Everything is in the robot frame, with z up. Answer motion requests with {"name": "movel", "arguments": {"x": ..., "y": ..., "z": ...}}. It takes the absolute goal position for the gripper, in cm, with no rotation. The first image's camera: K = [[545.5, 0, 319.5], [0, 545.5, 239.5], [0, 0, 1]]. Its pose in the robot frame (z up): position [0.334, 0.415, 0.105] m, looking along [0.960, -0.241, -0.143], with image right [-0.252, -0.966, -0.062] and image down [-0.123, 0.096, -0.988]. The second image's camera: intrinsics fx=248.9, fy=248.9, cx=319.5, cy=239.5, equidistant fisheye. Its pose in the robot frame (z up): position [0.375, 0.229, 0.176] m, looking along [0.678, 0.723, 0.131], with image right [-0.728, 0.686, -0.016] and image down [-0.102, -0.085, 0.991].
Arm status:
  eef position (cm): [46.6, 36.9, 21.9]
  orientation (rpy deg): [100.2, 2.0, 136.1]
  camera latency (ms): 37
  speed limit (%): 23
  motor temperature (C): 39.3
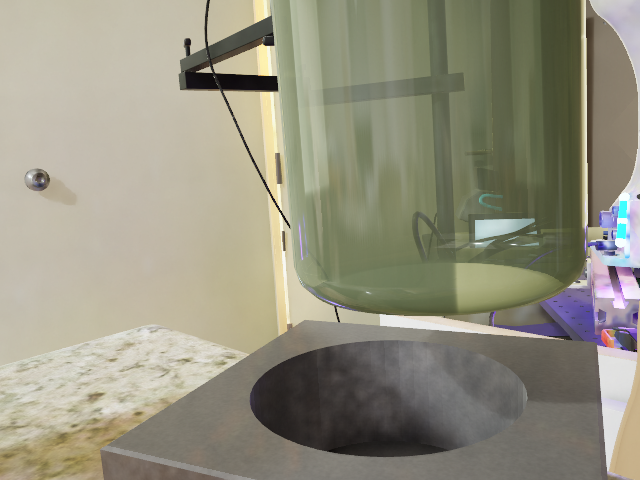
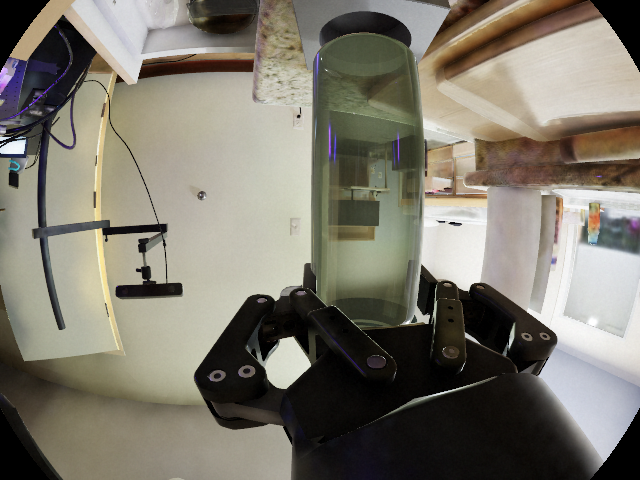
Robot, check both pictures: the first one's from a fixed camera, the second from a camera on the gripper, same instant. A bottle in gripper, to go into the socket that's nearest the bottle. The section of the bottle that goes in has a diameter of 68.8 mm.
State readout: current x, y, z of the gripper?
[46.6, 36.9, 21.9]

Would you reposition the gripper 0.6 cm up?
{"name": "movel", "arguments": {"x": 46.6, "y": 36.9, "z": 22.5}}

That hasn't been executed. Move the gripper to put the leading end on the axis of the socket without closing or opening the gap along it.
{"name": "movel", "arguments": {"x": 47.2, "y": 38.1, "z": 21.9}}
